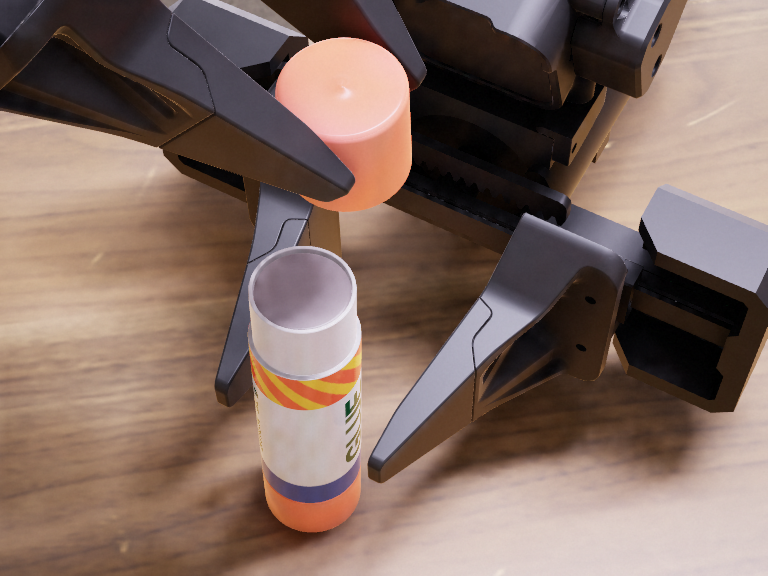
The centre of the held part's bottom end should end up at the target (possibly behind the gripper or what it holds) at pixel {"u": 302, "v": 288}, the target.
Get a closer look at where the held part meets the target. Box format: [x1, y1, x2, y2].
[130, 20, 530, 420]
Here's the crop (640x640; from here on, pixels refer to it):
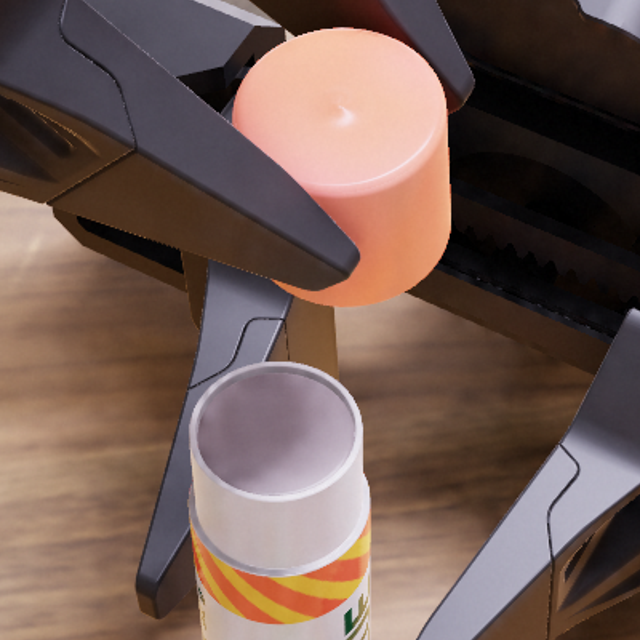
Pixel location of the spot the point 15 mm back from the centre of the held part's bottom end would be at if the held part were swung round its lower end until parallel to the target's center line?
x=348, y=145
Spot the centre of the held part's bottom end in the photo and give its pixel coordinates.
x=349, y=222
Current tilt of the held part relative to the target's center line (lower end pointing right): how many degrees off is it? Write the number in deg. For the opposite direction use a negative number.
3
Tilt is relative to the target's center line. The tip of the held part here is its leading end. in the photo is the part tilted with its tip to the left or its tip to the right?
right
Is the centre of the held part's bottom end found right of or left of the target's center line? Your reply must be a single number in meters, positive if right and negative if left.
0.0110
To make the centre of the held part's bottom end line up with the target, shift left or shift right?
left
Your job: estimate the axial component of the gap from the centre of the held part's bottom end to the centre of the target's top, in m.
0.0303
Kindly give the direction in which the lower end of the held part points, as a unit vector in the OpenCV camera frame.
[0.03, 0.51, 0.86]
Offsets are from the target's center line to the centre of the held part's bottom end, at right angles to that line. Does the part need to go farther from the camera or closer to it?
Closer to the camera, by 11.8 mm.
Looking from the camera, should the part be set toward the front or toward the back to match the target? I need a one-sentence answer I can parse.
It should be set toward the front.
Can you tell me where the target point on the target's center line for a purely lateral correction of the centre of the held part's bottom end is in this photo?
x=268, y=293
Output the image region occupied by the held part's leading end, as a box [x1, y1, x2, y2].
[247, 141, 451, 307]
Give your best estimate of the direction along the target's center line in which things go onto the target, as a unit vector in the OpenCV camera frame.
[-0.01, 0.59, 0.81]
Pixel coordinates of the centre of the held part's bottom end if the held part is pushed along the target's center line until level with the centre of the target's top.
x=350, y=360
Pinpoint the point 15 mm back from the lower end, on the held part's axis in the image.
x=343, y=154
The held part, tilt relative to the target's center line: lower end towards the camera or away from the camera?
away
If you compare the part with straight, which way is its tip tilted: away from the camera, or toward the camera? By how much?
Away from the camera, 6 degrees
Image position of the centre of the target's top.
x=275, y=429
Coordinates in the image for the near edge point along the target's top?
x=277, y=501
